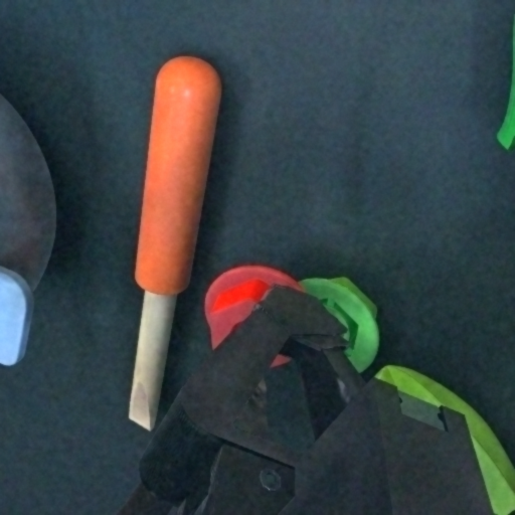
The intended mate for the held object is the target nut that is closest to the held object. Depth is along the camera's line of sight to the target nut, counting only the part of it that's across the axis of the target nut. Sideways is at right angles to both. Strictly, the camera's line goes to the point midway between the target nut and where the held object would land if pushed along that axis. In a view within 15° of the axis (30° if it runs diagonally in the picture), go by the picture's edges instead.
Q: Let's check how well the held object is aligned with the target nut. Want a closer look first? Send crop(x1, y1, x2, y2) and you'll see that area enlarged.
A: crop(160, 110, 460, 410)
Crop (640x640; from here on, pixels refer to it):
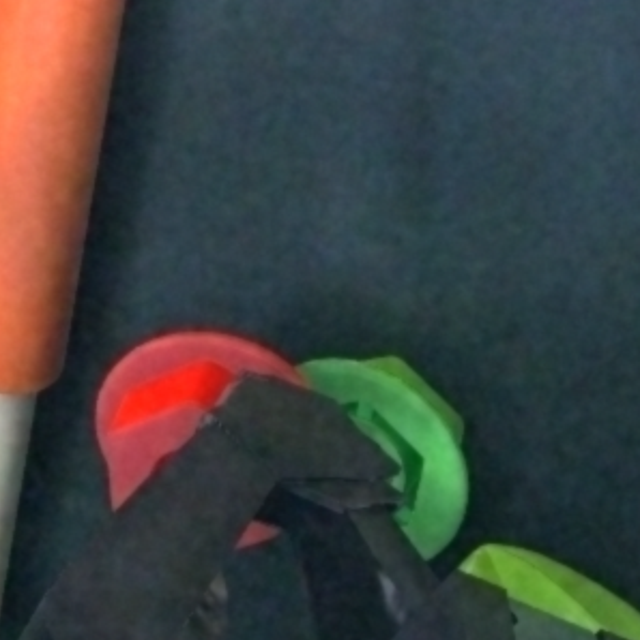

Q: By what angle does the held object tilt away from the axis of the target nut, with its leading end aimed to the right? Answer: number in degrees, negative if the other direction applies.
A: -17

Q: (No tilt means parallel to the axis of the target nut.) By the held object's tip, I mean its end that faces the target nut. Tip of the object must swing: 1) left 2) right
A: 2
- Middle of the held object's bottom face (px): (213, 430)
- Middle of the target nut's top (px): (349, 471)
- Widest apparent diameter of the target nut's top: 241 px
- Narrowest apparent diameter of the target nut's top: 188 px
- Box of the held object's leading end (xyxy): [98, 328, 332, 524]
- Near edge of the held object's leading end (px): (279, 352)
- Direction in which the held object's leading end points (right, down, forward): [0.21, -0.50, 0.84]
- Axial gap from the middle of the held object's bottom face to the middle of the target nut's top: 8 mm
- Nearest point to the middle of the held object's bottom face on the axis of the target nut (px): (327, 498)
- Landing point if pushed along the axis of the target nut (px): (238, 407)
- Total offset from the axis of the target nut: 19 mm
